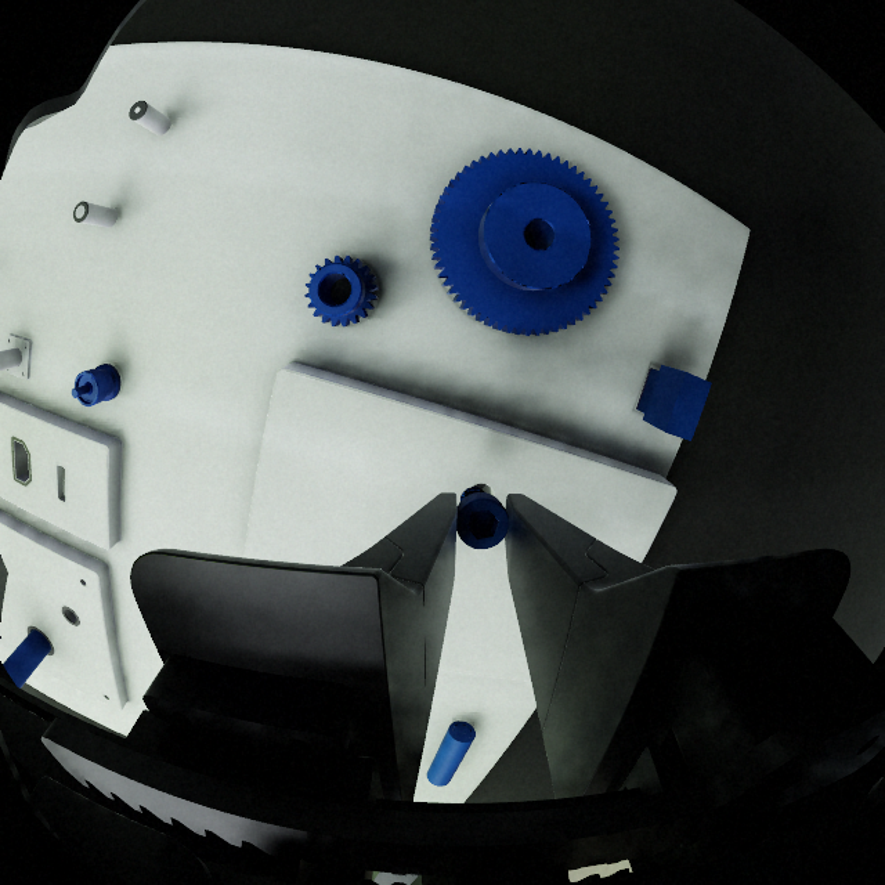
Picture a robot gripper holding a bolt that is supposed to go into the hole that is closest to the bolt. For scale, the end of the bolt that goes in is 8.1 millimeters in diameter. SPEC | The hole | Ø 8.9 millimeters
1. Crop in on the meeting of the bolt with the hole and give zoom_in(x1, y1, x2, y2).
zoom_in(390, 420, 540, 570)
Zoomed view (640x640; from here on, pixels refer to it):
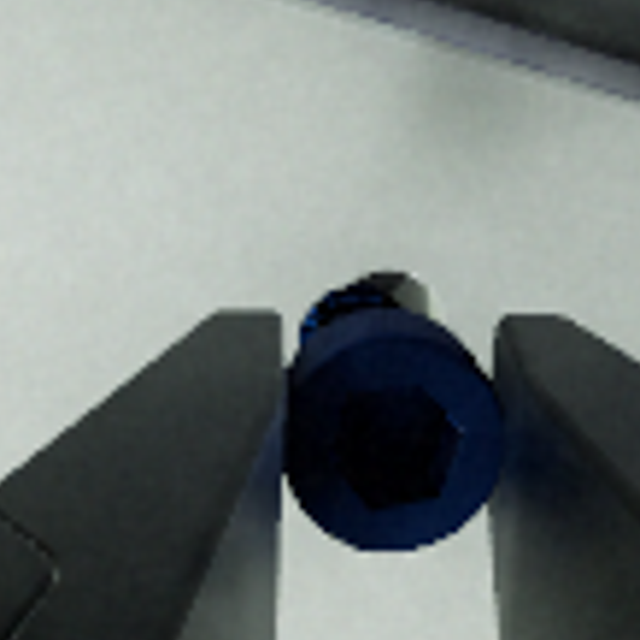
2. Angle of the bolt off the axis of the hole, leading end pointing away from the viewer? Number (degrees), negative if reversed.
13.3
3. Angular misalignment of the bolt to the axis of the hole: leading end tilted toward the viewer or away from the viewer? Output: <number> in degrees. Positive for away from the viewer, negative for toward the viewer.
13.3
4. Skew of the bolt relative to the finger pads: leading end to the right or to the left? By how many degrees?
left, 1.9°
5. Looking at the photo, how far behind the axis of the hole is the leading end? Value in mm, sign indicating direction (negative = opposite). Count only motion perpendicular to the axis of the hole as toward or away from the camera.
-7.3
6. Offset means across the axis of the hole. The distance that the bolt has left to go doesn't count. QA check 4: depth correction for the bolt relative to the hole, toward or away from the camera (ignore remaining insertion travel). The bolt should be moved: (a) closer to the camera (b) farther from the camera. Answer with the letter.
b
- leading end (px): [354, 340]
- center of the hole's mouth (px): [385, 324]
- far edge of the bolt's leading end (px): [374, 394]
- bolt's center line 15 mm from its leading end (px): [373, 390]
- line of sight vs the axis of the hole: 25.9°
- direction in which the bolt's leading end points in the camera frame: [-0.01, -0.08, 1.00]
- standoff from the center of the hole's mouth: 15.8 mm
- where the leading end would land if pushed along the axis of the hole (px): [326, 254]
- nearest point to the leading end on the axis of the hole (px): [418, 415]
